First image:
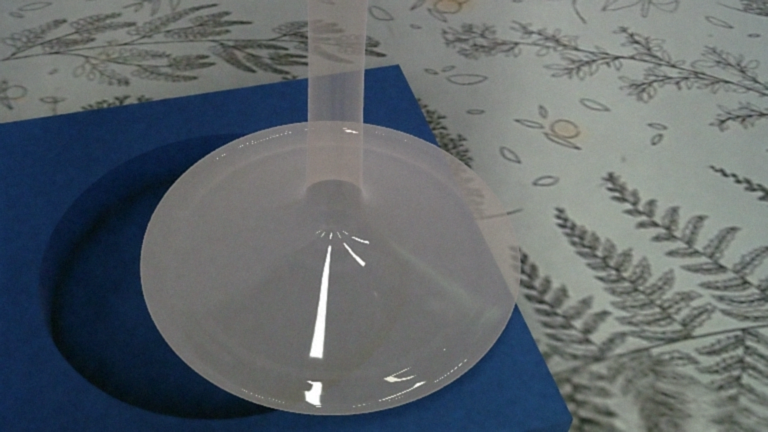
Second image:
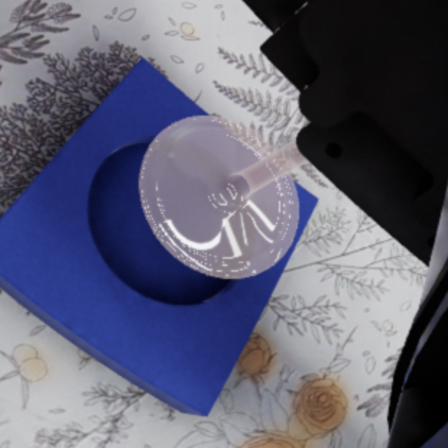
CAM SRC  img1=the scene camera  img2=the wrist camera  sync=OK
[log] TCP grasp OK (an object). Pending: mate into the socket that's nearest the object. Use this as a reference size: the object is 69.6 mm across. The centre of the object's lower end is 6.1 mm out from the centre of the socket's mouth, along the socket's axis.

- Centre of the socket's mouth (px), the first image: [229, 256]
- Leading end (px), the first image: [333, 253]
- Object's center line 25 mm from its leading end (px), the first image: [334, 156]
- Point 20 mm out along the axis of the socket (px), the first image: [220, 184]
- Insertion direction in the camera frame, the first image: [-0.05, 0.67, 0.74]
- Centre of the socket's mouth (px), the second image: [175, 218]
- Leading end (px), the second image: [221, 196]
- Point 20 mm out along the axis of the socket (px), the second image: [195, 208]
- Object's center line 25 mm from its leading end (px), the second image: [249, 180]
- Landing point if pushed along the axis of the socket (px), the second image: [214, 199]
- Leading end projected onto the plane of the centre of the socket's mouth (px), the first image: [332, 273]
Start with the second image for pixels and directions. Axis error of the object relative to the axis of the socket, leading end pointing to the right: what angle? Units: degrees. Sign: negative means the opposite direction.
0
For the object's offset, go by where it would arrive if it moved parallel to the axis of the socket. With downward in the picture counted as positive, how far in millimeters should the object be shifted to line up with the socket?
+13.7 mm
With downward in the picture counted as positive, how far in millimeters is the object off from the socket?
-13.7 mm
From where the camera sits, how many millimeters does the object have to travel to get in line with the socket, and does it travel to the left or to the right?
15.1 mm, to the left
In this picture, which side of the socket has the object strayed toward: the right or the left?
It has strayed toward the right.
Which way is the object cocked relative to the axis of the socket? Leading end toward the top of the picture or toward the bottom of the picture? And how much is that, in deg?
0°
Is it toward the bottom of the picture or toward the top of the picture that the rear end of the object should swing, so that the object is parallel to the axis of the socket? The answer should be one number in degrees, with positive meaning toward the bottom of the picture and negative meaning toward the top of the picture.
0
